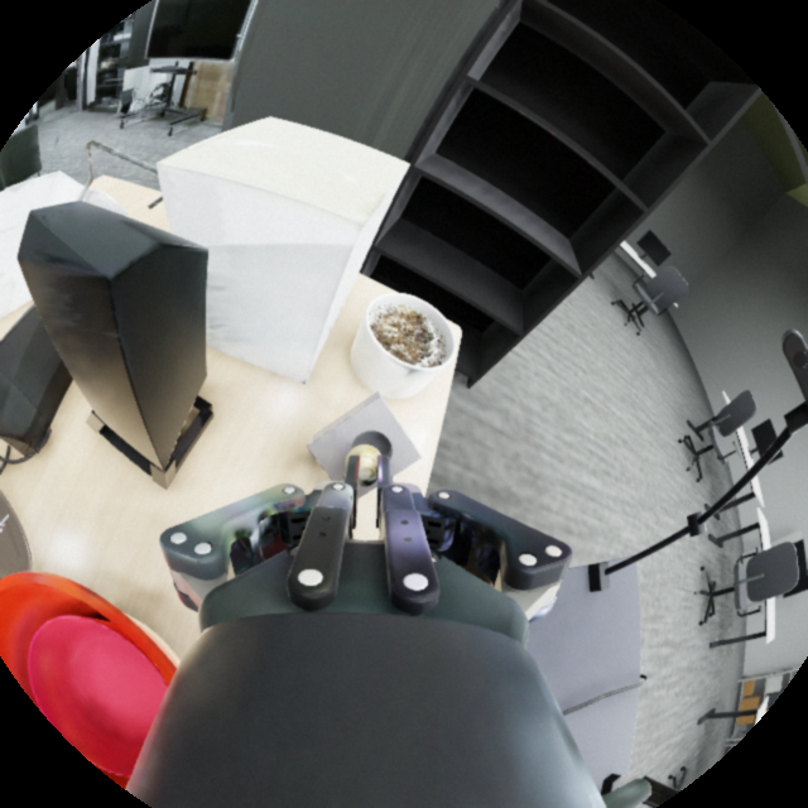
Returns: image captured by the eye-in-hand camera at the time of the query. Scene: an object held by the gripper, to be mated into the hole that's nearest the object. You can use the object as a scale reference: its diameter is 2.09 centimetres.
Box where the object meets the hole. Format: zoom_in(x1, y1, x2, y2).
zoom_in(310, 400, 440, 530)
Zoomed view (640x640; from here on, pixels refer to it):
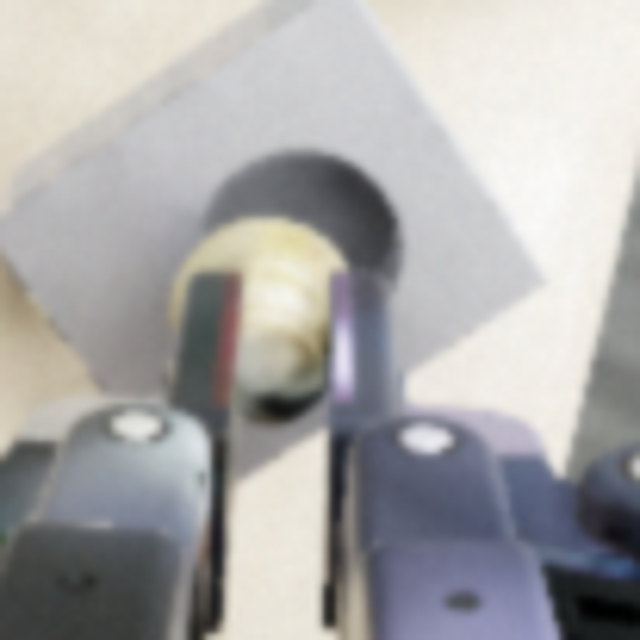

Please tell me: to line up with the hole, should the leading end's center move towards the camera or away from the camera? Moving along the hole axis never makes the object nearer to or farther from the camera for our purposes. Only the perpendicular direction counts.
Towards

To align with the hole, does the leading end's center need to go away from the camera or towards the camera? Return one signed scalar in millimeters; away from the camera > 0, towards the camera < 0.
-5.6

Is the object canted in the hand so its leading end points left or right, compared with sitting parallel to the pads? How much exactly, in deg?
Left, 2°

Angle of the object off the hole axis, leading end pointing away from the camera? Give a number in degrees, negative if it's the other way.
1

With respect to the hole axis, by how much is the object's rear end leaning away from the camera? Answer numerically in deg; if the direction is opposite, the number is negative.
-1

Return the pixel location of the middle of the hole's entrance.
x=299, y=251

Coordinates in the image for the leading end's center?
x=264, y=309

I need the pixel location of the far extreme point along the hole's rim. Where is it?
x=300, y=349

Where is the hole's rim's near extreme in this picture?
x=299, y=149

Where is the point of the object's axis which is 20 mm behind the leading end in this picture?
x=264, y=365

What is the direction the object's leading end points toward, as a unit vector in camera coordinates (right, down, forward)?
[-0.12, -0.11, 0.99]

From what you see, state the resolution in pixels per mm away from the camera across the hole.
8.5

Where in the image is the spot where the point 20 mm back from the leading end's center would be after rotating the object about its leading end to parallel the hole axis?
x=262, y=369

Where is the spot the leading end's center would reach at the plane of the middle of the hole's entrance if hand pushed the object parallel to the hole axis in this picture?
x=264, y=298
